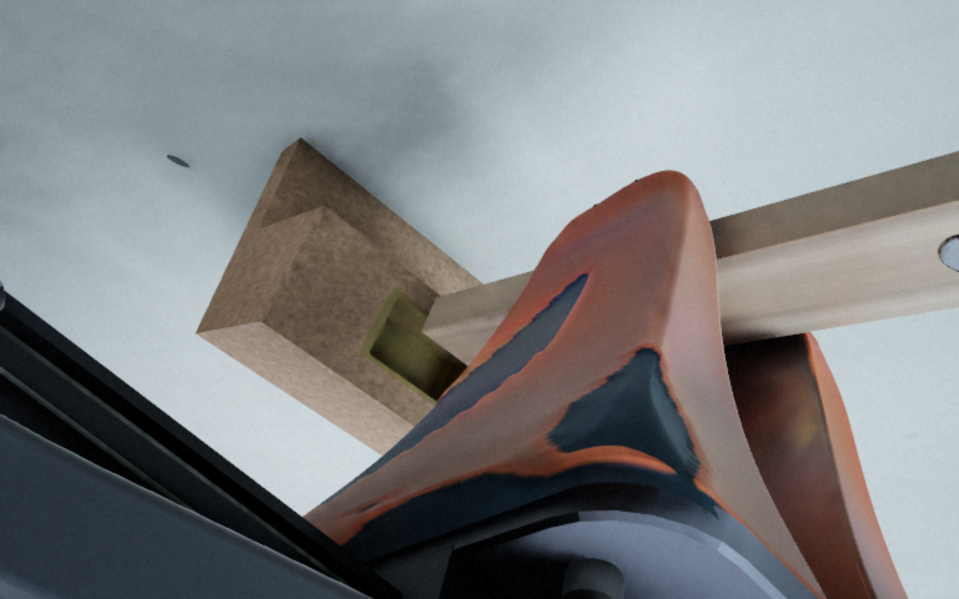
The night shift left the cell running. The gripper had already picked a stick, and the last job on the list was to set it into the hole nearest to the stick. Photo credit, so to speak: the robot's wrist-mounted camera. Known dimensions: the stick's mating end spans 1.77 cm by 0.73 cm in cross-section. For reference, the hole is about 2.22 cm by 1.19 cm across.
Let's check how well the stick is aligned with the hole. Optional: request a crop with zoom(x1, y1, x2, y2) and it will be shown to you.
zoom(310, 210, 570, 470)
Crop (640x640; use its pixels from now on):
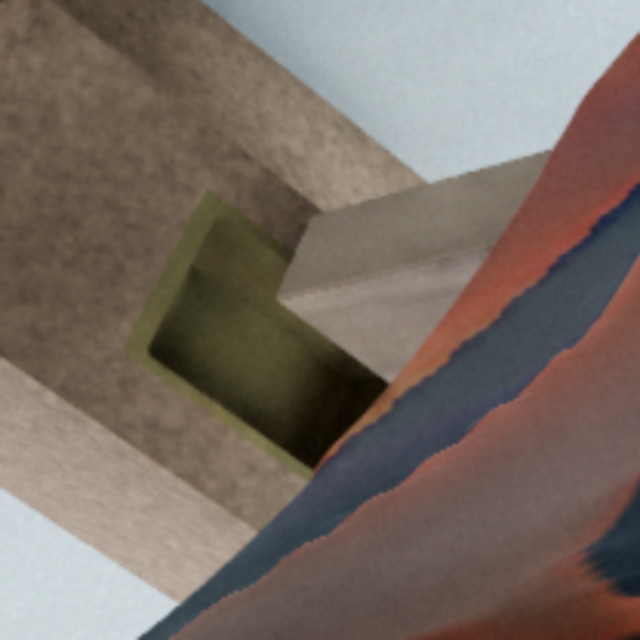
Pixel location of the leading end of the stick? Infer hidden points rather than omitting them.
[380, 323]
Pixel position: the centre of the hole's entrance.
[297, 364]
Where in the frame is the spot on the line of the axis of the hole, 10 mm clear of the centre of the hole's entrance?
[378, 357]
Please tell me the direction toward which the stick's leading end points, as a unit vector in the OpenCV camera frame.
[-0.63, 0.17, 0.76]
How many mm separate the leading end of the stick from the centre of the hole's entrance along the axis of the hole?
4.1 mm
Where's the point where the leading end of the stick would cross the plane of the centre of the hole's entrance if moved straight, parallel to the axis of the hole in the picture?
[347, 326]
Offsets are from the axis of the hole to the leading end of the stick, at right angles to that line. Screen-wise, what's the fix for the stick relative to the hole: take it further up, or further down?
Take it further down on the screen.
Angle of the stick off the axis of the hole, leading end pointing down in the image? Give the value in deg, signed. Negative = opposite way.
4
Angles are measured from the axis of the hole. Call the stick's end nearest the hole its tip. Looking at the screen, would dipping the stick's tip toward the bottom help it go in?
No
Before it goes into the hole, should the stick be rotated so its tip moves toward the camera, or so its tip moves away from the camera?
It should be rotated so its tip moves away from the camera.
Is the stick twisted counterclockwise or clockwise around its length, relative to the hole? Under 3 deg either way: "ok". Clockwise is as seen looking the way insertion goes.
ok
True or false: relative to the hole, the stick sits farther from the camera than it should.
True
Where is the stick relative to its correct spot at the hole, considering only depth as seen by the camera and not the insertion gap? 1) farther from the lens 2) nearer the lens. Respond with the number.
1
